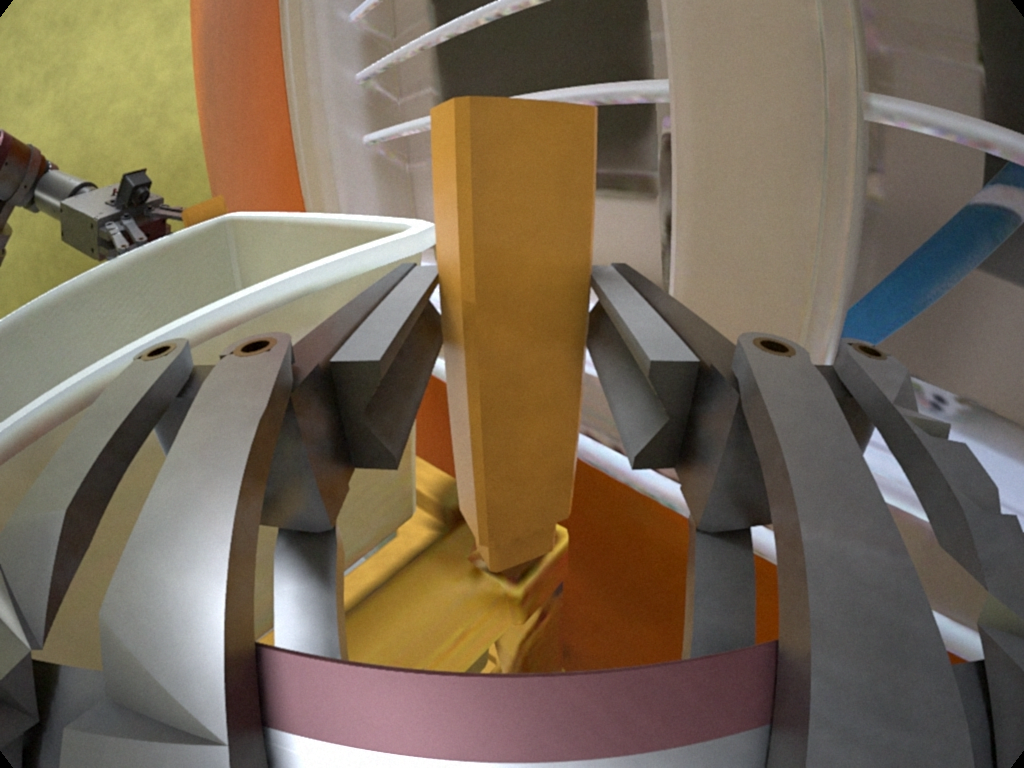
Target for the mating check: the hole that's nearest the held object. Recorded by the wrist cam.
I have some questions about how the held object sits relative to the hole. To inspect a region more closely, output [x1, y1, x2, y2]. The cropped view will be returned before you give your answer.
[360, 310, 730, 680]
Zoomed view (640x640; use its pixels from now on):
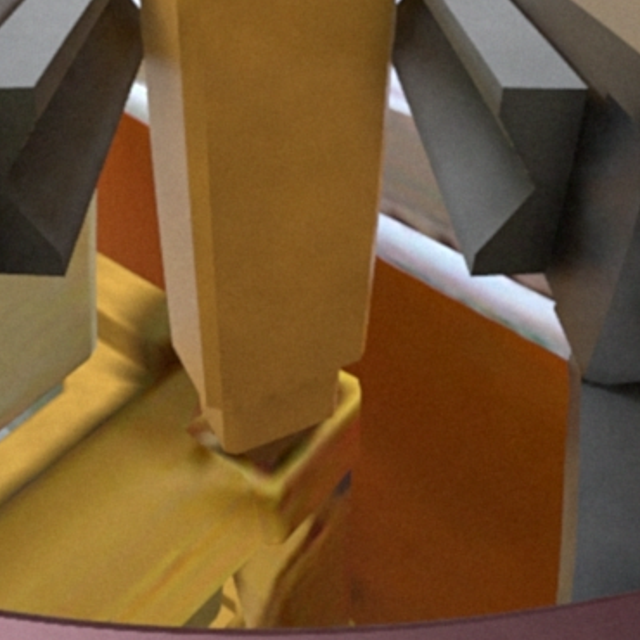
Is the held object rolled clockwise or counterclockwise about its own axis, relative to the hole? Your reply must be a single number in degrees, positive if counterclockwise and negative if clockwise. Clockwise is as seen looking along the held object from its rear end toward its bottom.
-25
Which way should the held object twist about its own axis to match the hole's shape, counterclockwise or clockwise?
Counterclockwise
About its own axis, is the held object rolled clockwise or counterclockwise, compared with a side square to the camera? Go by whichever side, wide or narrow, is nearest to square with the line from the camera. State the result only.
Counterclockwise
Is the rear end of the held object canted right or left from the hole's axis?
Right
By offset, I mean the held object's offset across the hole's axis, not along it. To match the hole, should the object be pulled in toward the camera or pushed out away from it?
Pushed out
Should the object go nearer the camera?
No
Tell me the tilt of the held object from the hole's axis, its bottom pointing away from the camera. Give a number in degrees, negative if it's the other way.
-1
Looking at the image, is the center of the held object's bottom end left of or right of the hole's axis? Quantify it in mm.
1 mm left
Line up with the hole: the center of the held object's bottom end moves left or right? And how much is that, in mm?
1 mm right
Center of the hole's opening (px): (273, 409)
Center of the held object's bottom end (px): (268, 409)
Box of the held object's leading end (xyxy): [198, 365, 339, 457]
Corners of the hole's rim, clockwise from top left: (204, 429), (281, 356), (339, 387), (264, 467)
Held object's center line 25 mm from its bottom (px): (268, 328)
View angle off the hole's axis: 38°
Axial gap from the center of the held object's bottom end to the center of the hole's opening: 6 mm
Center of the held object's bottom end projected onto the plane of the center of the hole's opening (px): (270, 426)
